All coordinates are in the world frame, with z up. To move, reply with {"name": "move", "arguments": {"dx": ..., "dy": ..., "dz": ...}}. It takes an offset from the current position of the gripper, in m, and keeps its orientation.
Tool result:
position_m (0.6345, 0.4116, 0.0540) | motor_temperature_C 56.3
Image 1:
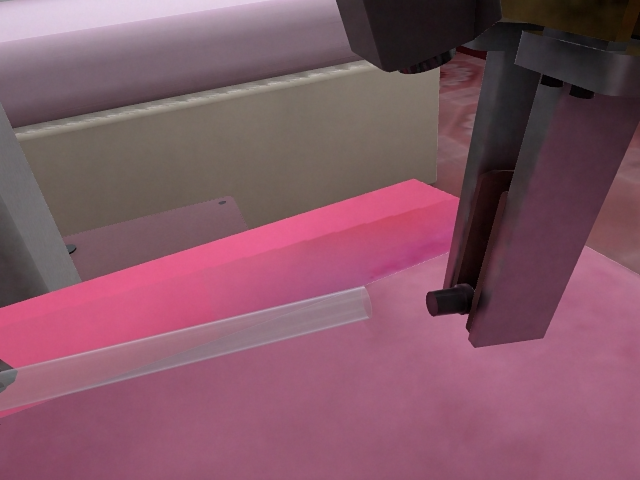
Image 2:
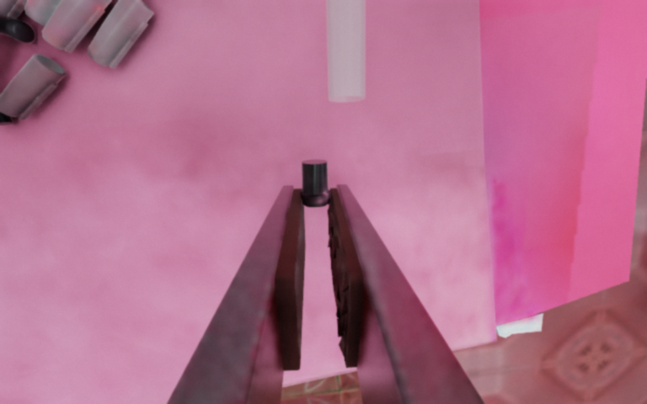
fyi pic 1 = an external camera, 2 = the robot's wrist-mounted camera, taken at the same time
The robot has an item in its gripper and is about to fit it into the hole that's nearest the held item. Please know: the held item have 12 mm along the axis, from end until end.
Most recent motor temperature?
56.3 C
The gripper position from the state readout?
(0.6345, 0.4116, 0.0540)
